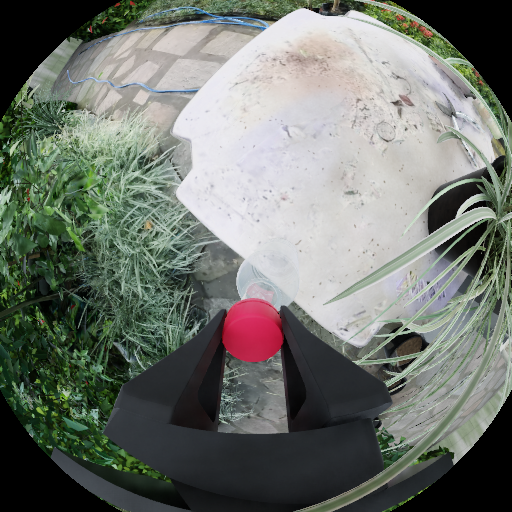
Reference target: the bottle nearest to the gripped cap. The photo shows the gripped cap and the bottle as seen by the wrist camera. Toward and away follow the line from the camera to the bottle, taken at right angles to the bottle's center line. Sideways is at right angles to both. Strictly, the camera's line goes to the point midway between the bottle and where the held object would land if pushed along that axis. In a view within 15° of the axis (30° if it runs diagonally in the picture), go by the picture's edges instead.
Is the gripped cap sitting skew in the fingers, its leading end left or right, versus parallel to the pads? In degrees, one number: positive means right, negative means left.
0.2
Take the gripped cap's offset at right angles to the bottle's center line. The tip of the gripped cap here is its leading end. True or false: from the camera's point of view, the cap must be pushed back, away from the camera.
True
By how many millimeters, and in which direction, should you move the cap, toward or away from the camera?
5.2 mm away from the camera
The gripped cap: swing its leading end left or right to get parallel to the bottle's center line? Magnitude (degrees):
Right, 10.5°
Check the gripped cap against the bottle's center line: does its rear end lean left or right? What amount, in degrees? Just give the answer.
Right, 10.5°
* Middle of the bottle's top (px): x=257, y=306
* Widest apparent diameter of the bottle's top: 34 px
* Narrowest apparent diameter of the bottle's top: 30 px
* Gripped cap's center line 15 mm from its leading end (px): x=252, y=337
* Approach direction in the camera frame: [0.19, -0.19, 0.96]
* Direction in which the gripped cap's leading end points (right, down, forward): [0.00, -0.21, 0.98]
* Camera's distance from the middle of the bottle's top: 14.5 cm
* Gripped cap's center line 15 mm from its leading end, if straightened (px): x=247, y=336
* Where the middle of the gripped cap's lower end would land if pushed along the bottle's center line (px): x=262, y=301
